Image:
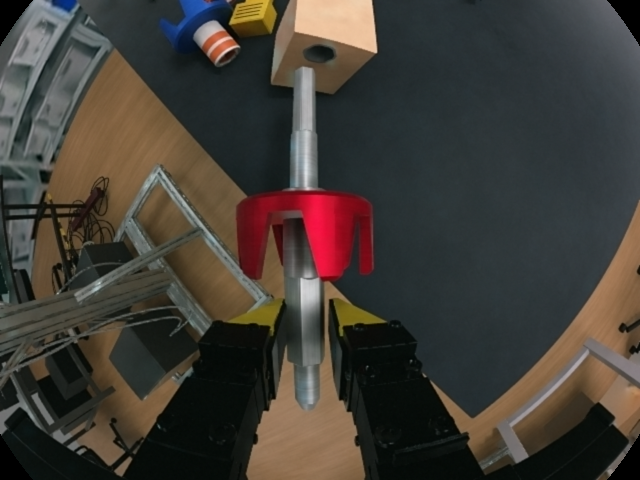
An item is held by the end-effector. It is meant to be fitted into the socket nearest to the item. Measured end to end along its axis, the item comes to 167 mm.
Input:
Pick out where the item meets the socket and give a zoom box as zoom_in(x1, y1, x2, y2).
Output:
zoom_in(240, 10, 380, 150)
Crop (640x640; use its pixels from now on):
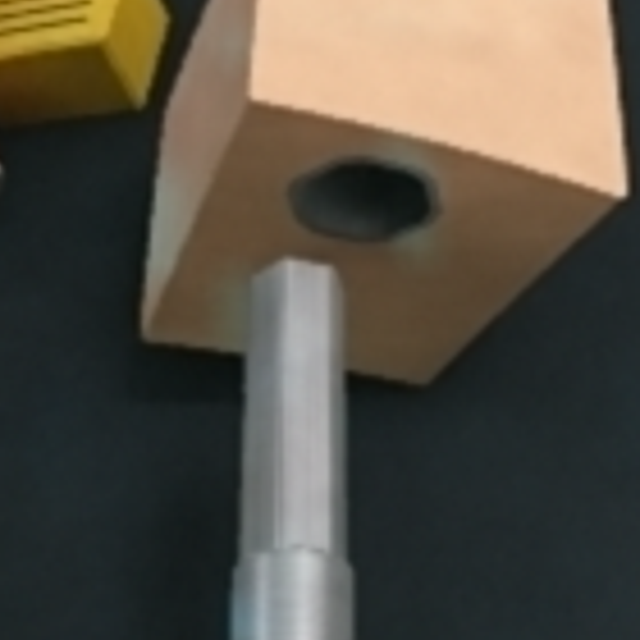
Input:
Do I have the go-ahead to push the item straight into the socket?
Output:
No. Swing the item's tail end 6.1° away from the viewer, pivoting on its leading end. Shift the item 7.3 mm to the right. Then guide it straight in.
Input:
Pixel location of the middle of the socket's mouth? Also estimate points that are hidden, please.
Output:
(364, 201)
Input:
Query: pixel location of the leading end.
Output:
(296, 282)
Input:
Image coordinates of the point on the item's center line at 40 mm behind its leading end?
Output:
(292, 592)
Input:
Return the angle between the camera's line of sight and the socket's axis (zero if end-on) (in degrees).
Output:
53.3°
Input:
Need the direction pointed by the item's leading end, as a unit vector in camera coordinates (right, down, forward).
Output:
[-0.01, -1.00, 0.02]
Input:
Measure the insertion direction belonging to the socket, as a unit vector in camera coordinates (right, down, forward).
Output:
[0.02, -1.00, -0.08]
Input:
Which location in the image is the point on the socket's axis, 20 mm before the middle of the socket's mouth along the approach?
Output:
(360, 340)
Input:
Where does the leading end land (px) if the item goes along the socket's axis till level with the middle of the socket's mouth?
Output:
(301, 202)
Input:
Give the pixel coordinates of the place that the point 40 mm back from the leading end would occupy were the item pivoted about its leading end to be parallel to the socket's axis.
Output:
(283, 606)
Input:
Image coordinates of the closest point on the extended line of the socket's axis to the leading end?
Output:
(362, 281)
